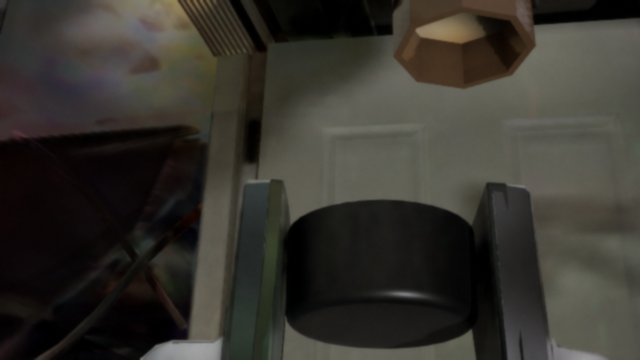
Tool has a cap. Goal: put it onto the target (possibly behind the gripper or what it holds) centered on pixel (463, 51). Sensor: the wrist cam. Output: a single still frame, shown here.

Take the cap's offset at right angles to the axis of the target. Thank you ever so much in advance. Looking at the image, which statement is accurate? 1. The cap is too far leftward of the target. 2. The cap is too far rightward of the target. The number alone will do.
1
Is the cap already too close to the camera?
No
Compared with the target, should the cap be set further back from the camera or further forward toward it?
Further forward
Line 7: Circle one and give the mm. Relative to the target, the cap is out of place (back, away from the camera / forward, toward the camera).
Back, away from the camera, 1.8 mm
